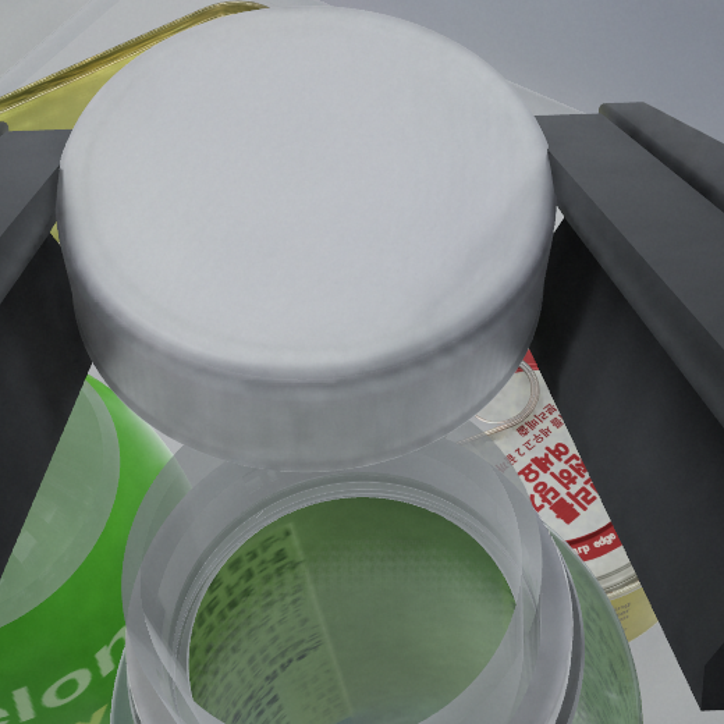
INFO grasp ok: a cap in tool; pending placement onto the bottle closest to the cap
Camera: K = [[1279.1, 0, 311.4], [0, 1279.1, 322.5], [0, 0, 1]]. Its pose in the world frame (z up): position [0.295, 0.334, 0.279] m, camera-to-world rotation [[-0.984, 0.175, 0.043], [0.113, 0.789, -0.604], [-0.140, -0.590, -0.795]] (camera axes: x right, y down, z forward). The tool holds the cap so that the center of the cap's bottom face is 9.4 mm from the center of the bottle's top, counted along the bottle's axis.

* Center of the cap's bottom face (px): [307, 267]
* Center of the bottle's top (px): [327, 555]
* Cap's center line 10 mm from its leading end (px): [305, 191]
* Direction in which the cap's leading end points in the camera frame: [0.01, 0.58, 0.81]
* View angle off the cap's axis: 37.9 degrees
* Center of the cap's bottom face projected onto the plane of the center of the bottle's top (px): [322, 330]
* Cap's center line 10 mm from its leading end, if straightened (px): [289, 190]

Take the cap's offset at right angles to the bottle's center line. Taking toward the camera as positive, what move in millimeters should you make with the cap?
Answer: 22.5 mm

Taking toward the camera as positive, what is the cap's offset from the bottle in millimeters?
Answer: -22.5 mm

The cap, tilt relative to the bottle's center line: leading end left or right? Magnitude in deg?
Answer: 7.0 degrees left

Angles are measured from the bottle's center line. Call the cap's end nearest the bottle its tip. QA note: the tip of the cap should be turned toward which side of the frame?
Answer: Right

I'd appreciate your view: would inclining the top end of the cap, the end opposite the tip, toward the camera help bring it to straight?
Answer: No

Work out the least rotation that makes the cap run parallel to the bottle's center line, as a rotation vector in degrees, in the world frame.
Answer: [2, 7, 0]

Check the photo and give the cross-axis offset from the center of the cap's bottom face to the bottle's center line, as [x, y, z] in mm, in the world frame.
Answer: [2.3, 22.8, 0.0]

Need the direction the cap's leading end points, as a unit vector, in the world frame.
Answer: [0.13, -0.03, -0.99]

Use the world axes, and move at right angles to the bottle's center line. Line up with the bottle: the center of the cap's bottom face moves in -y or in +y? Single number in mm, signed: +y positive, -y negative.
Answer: 22.8

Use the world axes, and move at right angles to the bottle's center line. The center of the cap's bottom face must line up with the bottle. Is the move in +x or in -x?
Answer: +x
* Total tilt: 7.5 degrees
